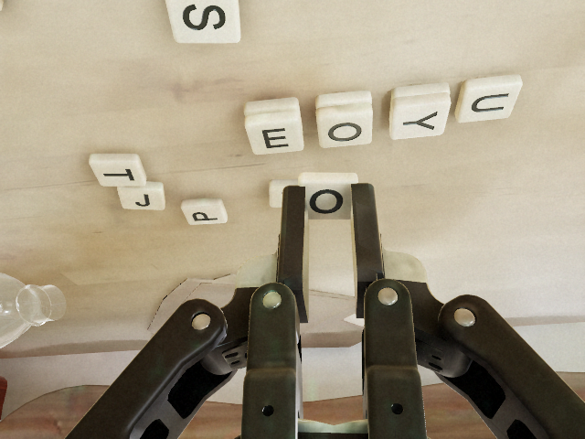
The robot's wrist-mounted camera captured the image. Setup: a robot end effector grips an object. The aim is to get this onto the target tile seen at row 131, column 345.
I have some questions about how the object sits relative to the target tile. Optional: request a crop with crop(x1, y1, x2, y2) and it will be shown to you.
crop(230, 80, 410, 260)
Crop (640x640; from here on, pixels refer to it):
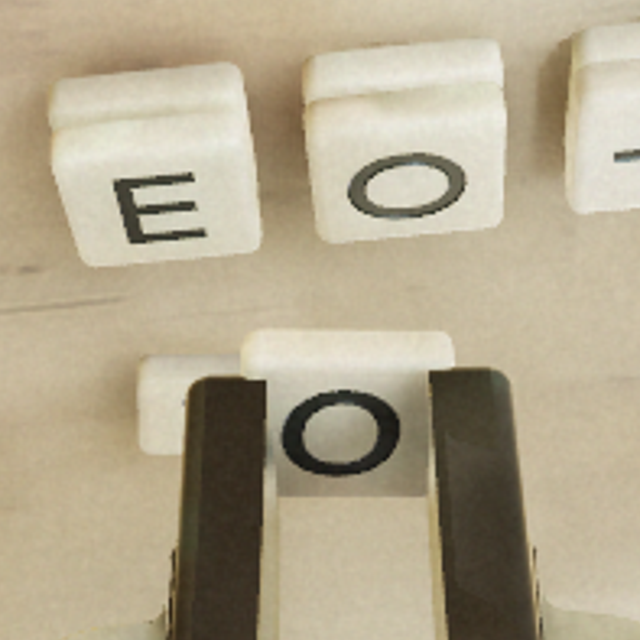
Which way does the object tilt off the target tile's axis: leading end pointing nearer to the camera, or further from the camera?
Further
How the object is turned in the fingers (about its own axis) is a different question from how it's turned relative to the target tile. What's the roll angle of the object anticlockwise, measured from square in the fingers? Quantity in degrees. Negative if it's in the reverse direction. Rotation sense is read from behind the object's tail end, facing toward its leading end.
-6
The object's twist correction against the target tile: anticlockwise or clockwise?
The twist correction is anticlockwise.
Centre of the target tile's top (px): [408, 185]
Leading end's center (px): [340, 400]
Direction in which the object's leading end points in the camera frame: [-0.01, -0.76, 0.64]
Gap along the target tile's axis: 23 mm
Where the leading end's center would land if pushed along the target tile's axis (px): [324, 197]
